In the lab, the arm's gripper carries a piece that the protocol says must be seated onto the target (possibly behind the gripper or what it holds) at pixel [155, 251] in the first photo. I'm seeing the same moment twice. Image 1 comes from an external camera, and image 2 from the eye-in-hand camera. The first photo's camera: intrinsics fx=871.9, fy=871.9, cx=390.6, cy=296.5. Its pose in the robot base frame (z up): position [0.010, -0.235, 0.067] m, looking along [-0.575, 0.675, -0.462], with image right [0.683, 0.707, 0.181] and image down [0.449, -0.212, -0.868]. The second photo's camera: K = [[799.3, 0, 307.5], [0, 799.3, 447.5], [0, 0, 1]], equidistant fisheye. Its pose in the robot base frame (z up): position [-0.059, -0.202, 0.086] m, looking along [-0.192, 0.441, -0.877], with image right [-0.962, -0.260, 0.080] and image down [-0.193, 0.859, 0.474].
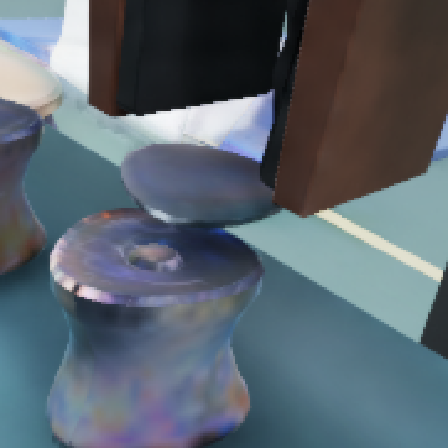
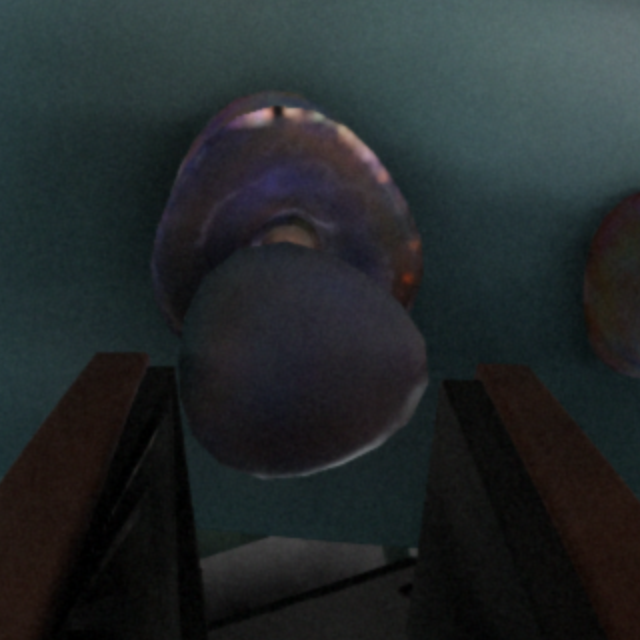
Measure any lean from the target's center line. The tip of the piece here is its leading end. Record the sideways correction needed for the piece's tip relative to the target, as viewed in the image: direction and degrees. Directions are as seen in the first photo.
Right, 2°

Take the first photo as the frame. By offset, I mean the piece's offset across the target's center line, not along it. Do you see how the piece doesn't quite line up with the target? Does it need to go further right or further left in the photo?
It needs to go further left.

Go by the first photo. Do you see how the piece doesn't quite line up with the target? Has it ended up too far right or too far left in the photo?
It's ended up too far right.

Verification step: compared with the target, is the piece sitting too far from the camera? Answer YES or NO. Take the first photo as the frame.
YES

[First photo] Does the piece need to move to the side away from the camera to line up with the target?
No

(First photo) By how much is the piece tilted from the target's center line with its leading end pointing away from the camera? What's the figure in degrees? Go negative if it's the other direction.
3

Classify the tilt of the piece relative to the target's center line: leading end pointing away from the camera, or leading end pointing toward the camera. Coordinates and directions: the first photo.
away
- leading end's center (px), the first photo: (204, 188)
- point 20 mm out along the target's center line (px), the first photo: (167, 74)
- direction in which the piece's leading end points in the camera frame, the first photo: [-0.22, 0.84, 0.50]
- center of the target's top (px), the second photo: (286, 252)
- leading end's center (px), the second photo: (296, 364)
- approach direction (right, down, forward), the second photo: [-0.08, -0.47, 0.88]
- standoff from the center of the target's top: 6 mm
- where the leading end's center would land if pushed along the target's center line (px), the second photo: (292, 339)
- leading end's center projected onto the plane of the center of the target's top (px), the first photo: (200, 231)
